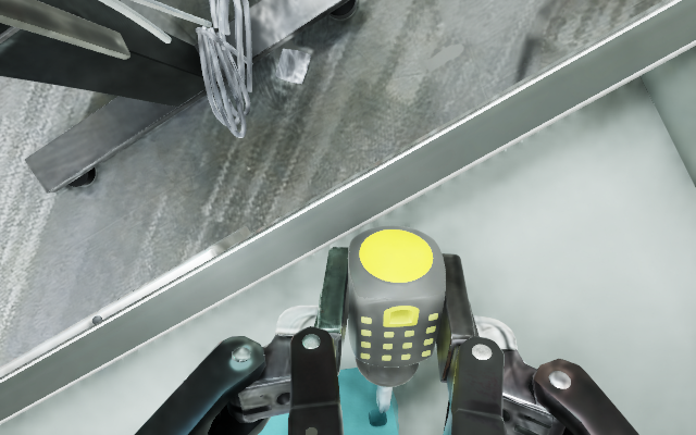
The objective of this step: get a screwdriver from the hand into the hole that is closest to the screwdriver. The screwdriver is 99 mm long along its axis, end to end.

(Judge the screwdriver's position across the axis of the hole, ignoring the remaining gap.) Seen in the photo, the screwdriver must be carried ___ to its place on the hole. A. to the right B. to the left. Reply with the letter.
B
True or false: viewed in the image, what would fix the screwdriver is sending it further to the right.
False
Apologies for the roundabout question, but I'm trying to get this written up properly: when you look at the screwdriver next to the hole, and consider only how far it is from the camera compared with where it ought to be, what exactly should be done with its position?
Move it closer to the camera
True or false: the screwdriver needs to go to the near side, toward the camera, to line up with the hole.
True
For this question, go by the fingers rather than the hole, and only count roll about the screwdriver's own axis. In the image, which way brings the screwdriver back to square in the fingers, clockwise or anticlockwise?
clockwise
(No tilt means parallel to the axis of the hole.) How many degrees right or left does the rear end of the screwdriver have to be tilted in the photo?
3° left.
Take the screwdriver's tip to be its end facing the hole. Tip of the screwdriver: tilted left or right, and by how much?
Left by 3°
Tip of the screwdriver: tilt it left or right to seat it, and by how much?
Right by 3°
